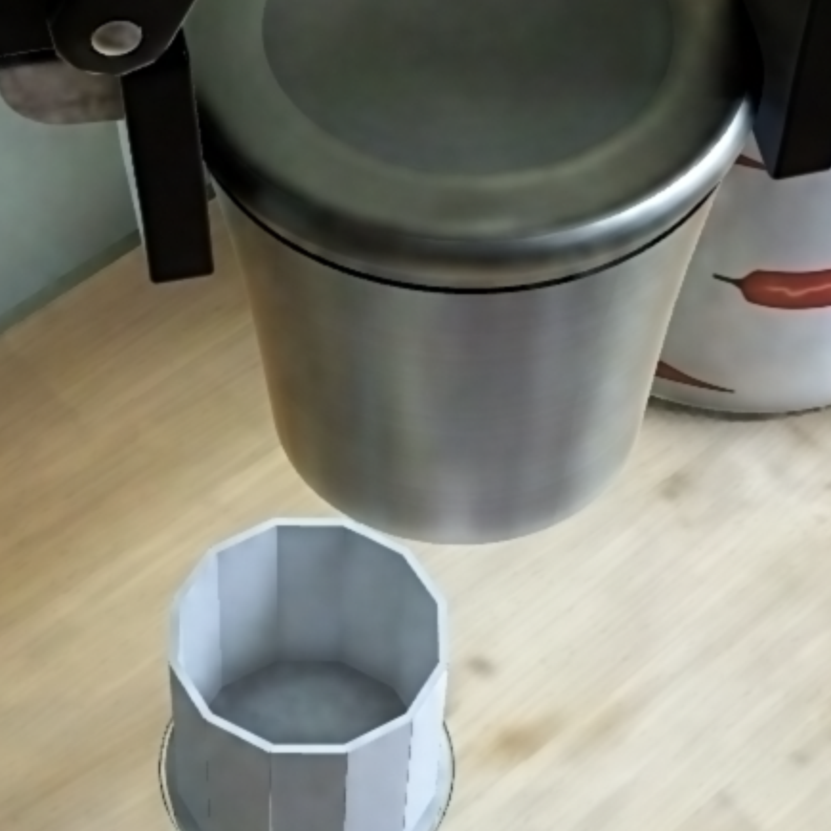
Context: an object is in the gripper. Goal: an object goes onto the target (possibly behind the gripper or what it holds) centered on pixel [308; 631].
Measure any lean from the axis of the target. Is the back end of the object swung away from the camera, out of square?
Yes
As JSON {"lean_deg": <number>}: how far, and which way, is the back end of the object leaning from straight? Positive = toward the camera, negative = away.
{"lean_deg": -2}
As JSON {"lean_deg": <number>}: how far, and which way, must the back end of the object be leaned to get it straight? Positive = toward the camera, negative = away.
{"lean_deg": 2}
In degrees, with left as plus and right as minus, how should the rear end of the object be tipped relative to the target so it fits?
-2°
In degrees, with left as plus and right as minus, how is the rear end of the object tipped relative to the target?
+2°
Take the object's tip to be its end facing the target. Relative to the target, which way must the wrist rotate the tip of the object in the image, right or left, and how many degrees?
Left, 2 degrees
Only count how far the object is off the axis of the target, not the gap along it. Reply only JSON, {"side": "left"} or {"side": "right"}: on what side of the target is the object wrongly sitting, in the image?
{"side": "right"}
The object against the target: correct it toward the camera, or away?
away
